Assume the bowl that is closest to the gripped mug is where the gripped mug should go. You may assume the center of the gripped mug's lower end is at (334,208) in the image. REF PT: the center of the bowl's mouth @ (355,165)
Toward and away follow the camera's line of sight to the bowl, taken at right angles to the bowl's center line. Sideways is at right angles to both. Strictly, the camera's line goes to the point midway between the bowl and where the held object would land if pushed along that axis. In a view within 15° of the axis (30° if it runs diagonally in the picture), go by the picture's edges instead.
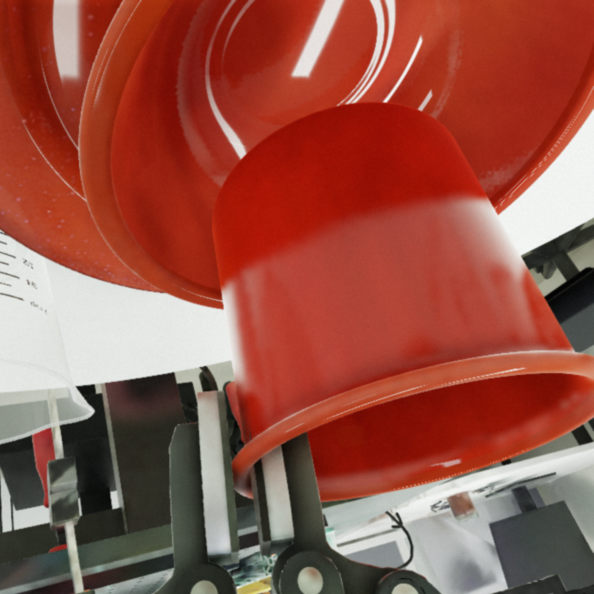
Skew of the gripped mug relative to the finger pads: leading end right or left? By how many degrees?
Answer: 2 deg left

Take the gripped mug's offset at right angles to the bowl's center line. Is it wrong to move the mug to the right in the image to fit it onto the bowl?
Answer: No

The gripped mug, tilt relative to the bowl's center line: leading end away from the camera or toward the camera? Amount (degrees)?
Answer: 4 deg away

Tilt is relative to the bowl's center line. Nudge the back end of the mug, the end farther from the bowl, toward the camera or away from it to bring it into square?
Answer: Away from it

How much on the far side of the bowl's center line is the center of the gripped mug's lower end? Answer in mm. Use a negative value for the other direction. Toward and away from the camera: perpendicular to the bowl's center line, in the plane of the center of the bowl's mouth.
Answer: 5.3

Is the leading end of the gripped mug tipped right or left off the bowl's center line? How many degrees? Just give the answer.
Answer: 5 deg right

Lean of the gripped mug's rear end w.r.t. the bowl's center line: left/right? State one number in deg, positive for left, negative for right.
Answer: 5

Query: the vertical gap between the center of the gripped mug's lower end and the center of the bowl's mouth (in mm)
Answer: 7.1

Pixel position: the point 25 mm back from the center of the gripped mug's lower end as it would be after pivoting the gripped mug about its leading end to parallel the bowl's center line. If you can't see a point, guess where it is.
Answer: (362,269)

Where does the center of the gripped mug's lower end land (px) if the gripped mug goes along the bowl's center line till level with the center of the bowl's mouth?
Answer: (326,193)

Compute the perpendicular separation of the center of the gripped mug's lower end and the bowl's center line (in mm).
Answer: 12.8
